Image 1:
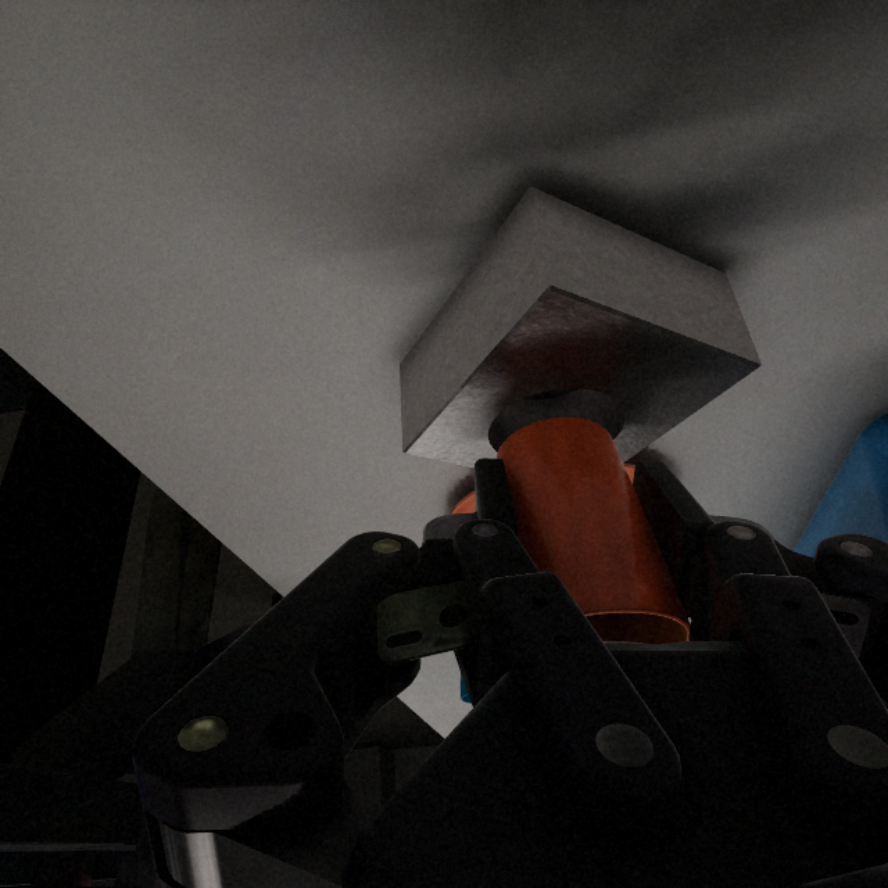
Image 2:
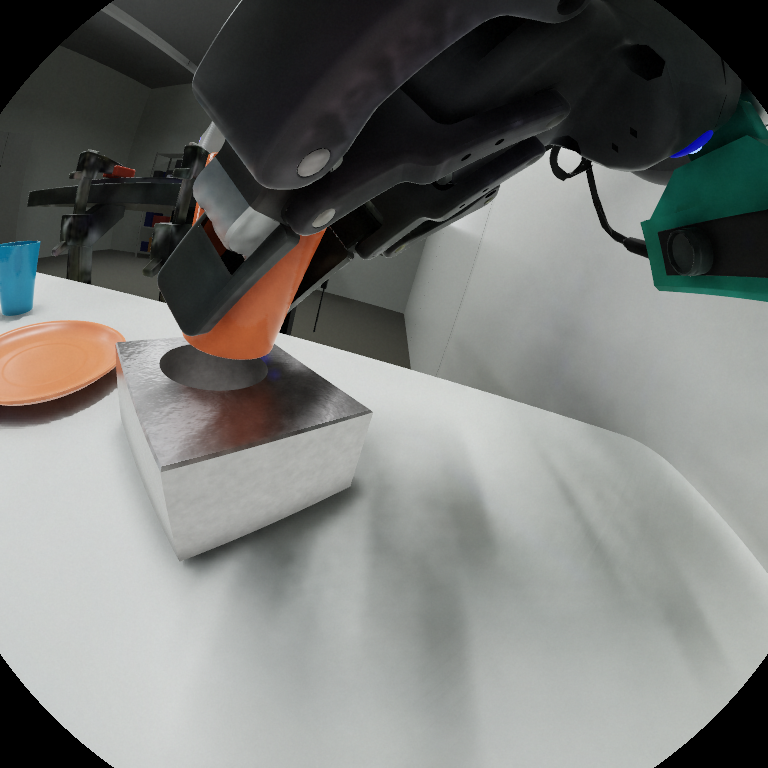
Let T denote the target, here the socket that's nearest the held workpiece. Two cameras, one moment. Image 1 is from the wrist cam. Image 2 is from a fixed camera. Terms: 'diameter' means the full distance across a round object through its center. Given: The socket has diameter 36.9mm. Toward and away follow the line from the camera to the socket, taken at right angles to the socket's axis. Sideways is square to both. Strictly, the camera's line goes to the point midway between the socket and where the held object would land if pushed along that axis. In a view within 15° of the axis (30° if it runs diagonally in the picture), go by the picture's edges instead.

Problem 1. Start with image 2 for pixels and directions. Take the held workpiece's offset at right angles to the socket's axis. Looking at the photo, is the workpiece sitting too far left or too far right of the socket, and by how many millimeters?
Too far right, 4 mm

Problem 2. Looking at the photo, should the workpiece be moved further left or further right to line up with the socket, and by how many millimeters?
Further left, 4 mm

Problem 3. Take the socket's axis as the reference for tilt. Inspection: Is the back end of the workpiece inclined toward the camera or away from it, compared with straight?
The back end is inclined 4° toward the camera.

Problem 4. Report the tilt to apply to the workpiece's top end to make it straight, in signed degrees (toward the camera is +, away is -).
-4°

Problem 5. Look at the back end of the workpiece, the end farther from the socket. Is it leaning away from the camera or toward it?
Toward it

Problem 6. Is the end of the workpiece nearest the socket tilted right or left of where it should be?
left

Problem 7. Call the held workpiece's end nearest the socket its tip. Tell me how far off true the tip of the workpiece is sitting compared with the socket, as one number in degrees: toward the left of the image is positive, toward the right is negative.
5°
